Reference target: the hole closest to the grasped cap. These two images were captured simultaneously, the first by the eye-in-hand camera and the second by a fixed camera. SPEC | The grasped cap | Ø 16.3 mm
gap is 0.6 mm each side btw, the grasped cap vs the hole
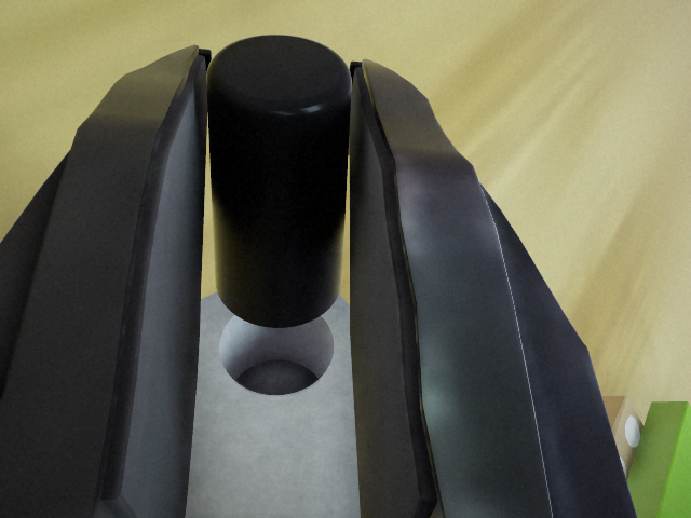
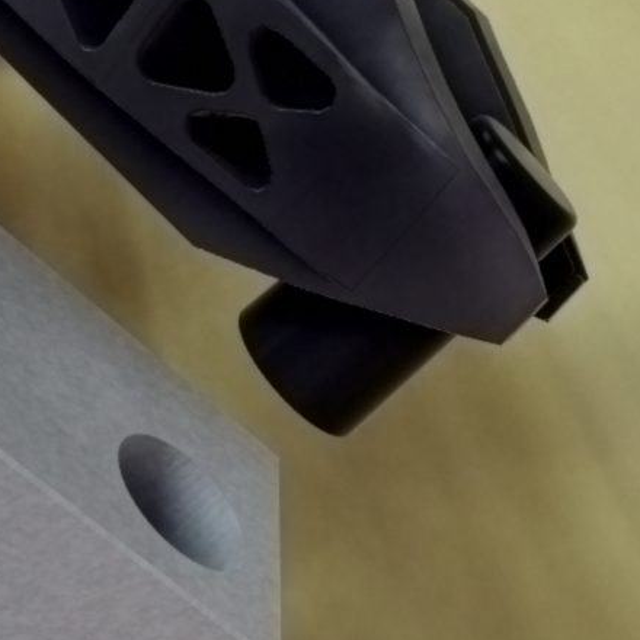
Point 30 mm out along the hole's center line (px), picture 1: [277, 202]
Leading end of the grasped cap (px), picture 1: [279, 278]
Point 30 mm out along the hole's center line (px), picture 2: [394, 309]
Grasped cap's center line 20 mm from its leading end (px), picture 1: [279, 155]
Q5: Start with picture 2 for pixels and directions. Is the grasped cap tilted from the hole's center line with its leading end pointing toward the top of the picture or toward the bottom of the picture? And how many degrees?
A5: 1 deg up
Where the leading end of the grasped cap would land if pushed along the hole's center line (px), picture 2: [170, 486]
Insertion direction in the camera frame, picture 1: [-0.08, 0.66, 0.75]
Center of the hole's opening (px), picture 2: [183, 501]
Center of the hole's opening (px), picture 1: [277, 344]
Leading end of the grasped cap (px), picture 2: [295, 372]
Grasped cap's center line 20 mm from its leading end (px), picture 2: [447, 240]
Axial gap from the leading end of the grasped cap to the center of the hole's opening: 18.3 mm
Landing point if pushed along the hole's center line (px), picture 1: [279, 354]
